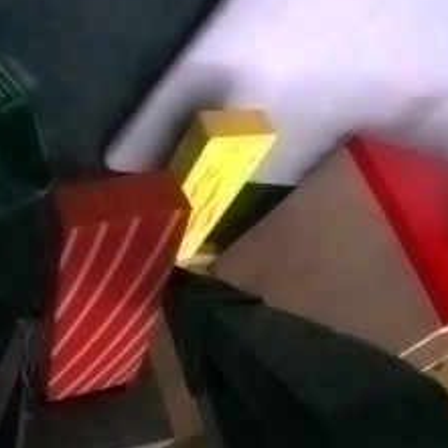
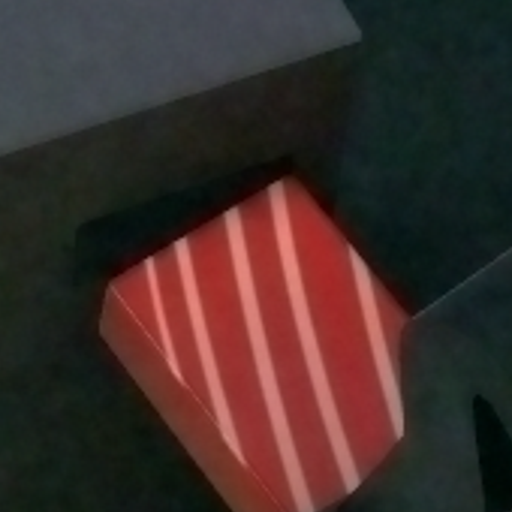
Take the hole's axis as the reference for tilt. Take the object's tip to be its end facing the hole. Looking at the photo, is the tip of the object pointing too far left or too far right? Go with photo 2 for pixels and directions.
It's pointing too far left.

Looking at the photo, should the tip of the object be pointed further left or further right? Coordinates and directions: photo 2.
It should be pointed further right.

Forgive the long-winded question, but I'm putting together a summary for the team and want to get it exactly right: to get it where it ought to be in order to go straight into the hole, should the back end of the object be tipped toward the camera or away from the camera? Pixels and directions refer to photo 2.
Toward

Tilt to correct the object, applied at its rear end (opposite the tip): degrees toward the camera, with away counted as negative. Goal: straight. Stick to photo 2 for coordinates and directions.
10.5°

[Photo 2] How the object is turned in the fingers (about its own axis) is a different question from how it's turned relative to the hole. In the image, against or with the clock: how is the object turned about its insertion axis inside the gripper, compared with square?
against the clock
